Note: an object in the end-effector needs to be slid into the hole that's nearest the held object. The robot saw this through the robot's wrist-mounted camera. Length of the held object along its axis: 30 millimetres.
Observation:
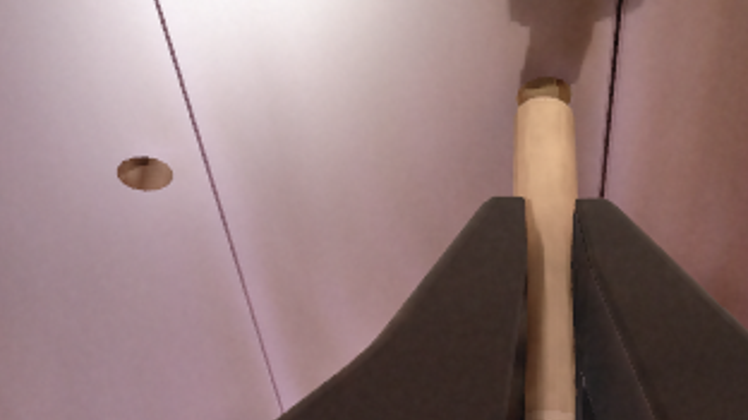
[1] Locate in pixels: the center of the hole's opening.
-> (544, 96)

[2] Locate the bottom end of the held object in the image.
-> (544, 111)

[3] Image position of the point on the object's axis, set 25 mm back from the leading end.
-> (547, 369)

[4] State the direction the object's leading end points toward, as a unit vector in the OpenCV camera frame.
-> [0.02, -0.75, 0.66]

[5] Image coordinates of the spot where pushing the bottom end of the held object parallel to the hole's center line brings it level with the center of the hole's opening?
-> (541, 92)

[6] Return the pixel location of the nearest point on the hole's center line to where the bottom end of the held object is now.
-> (547, 115)

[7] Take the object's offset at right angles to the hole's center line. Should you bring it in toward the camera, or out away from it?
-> Out away from it

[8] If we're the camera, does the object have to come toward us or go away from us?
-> away from us

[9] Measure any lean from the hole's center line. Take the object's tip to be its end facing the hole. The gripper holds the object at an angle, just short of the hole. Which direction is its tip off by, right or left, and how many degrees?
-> Right, 6 degrees

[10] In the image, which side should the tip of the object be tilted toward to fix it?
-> Left

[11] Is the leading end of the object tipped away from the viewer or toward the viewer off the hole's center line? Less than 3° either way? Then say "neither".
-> toward

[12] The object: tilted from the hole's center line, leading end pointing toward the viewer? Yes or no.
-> yes

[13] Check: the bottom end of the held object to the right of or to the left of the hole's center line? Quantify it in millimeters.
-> left, 0.2 mm

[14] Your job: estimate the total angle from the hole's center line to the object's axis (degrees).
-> 8°
